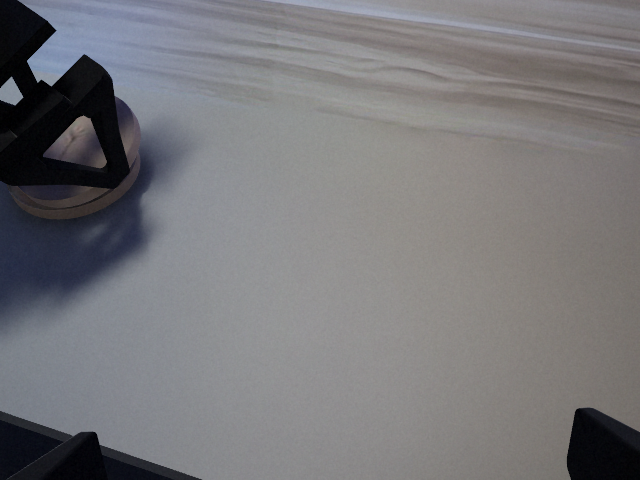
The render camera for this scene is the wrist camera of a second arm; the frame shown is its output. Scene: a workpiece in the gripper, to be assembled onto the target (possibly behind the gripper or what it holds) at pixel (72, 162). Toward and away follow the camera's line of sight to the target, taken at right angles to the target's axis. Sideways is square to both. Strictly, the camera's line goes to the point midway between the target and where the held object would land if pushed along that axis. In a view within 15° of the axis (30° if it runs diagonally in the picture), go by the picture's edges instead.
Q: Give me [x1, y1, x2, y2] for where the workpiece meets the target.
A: [0, 40, 300, 340]
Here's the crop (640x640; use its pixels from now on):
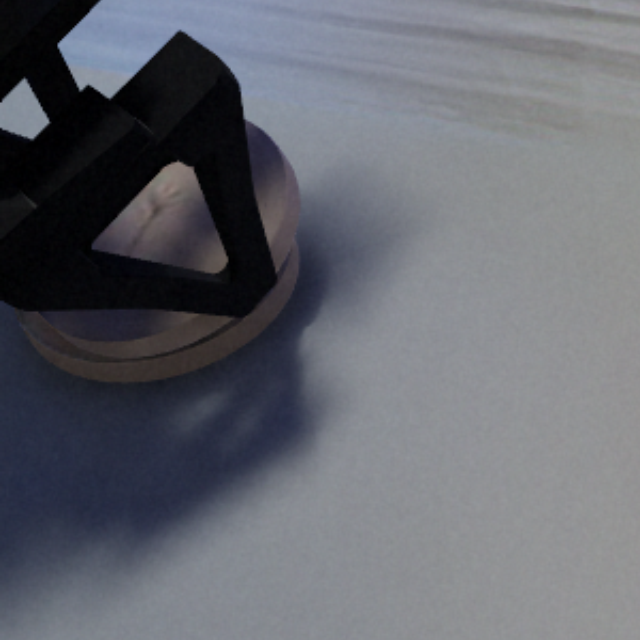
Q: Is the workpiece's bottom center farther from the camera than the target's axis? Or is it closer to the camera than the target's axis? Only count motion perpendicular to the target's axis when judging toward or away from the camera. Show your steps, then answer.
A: Bottom at [171, 238], target at [154, 261]
Gap along the axis ≈ 9.9 mm
Pushed straight on, it lands at [183, 264]
Its miss has a component of 12.9 px closer to the camera
Scale that way ≈ 2.25 px/mm
Offset = 12.9 / 2.25 = 5.7 mm
Final answer: closer
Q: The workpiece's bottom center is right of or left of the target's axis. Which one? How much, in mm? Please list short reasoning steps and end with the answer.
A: Bottom at [171, 238], target at [154, 261]
Gap along the axis ≈ 9.9 mm
Pushed straight on, it lands at [183, 264]
Its miss has a component of 24.9 px right
Scale that way ≈ 3.64 px/mm
Offset = 24.9 / 3.64 = 6.8 mm
Final answer: 6.8 mm right
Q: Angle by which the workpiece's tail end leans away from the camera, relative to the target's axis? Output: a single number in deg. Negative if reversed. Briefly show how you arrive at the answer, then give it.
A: Bottom at [171, 238]
10 mm back along its center line: [151, 217]
If it were straight, that would be at [158, 211]
The difference has a component of 1.7 px closer to the camera
At about 2.28 px/mm, that's 1.7 / 2.28 = 0.7 mm
Its tail end leans asin(0.7 / 10) = 4° that way, so its bottom points farther from the camera
Final answer: -4
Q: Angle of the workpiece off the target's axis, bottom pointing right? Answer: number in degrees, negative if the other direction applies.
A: 14
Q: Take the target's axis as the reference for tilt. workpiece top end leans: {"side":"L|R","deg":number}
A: {"side":"L","deg":14}
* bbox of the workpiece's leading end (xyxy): [43, 130, 302, 359]
